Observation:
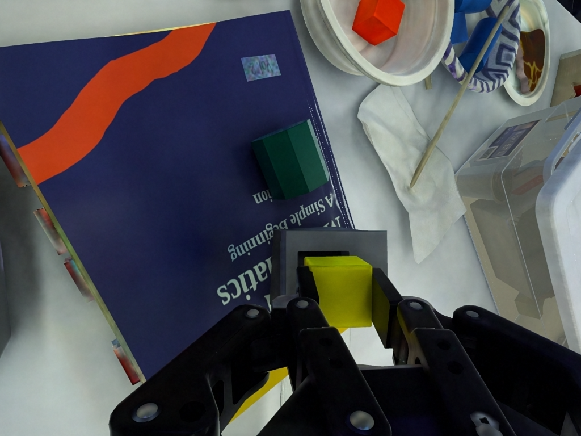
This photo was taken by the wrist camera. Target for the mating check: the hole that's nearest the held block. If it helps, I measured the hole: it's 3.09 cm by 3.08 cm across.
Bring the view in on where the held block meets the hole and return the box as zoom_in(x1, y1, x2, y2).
zoom_in(270, 210, 390, 330)
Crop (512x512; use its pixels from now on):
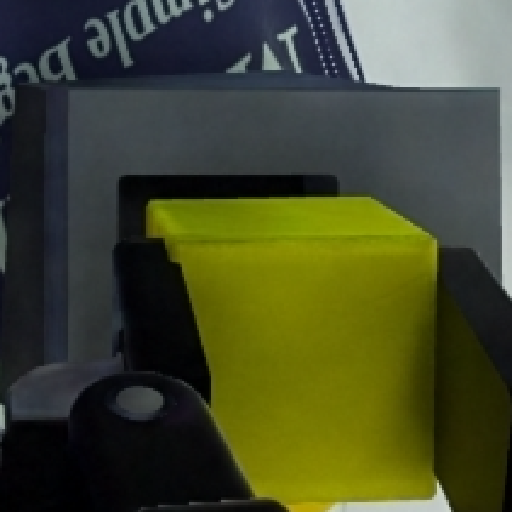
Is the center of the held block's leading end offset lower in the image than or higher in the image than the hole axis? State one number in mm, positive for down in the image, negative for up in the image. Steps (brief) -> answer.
Leading end at x=259, y=310, hole at x=229, y=287
Gap along the axis ≈ 9.0 mm
Pushed straight in, it lands at x=244, y=301
Its miss has a component of 13.7 px down in the image
Scale that way ≈ 7.38 px/mm
Offset = 13.7 / 7.38 = 1.9 mm
So: 1.9
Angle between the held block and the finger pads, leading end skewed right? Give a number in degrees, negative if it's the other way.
-1
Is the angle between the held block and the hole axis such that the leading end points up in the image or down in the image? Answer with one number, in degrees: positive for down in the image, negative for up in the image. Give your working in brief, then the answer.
Leading end at x=259, y=310
20 mm back along its center line: x=289, y=350
If it were straight, that would be at x=300, y=334
The difference has a component of 16.2 px down in the image
At about 8.65 px/mm, that's 16.2 / 8.65 = 1.9 mm
Its rear end leans asin(1.9 / 20) = 5° that way, so its leading end points up in the image
So: -5
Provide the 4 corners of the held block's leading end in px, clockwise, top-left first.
x=145, y=199, x=372, y=194, x=372, y=420, x=146, y=426
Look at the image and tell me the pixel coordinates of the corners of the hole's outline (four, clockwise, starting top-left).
x=117, y=174, x=338, y=174, x=340, y=399, x=117, y=404
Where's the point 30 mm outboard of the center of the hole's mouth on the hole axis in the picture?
x=285, y=319
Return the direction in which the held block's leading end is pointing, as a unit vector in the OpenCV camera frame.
[-0.05, -0.04, 1.00]
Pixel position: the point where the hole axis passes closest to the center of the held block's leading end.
x=244, y=296
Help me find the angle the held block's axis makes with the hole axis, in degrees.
6°
